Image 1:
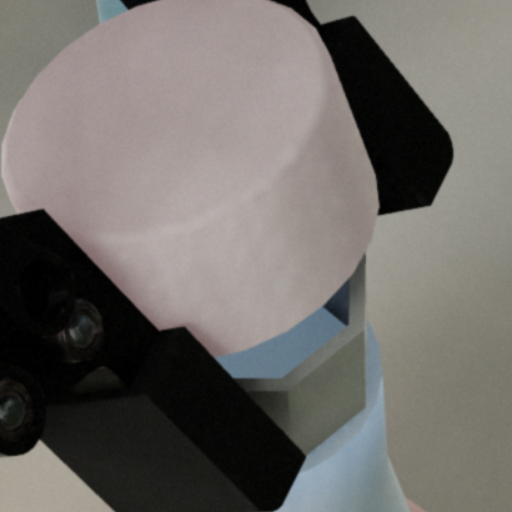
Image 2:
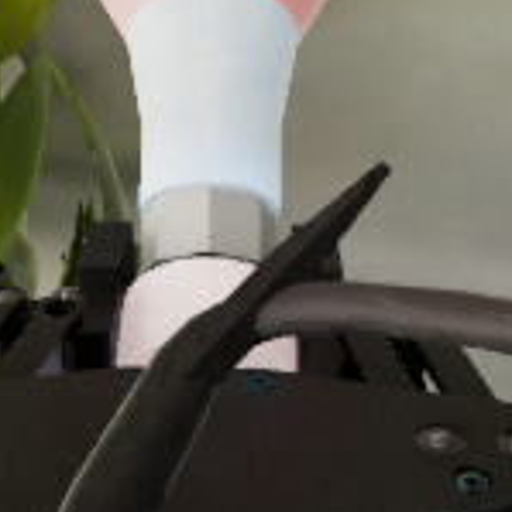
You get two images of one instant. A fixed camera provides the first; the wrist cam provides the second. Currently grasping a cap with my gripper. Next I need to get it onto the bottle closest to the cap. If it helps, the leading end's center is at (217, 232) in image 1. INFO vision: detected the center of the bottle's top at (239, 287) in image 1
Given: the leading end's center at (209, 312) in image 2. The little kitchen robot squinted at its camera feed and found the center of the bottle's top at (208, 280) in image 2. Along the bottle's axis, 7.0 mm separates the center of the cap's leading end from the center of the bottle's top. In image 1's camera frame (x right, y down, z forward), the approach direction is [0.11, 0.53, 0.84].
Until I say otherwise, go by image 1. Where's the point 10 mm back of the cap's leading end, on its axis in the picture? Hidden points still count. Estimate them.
(182, 155)

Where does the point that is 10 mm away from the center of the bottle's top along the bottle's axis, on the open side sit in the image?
(233, 220)

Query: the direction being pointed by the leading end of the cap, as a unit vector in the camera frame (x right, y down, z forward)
[0.34, 0.59, 0.73]

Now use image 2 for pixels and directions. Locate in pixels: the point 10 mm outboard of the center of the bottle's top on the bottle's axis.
(207, 331)

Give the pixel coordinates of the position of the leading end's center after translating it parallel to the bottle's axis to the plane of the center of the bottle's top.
(210, 276)

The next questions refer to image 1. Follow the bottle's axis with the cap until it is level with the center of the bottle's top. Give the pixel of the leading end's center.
(221, 278)

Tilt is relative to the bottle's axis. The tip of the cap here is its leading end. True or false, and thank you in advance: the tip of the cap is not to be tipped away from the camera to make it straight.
False

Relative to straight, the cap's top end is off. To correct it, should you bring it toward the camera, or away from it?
toward

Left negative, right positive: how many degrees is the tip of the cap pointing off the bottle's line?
13.4°

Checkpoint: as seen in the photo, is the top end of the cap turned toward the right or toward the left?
left

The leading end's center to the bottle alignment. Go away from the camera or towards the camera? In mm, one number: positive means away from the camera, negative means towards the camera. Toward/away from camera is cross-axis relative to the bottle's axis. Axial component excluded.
-1.2

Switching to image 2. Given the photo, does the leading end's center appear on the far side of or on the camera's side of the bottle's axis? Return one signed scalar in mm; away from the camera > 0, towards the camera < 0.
-2.0

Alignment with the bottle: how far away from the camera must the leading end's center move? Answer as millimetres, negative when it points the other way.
2.0
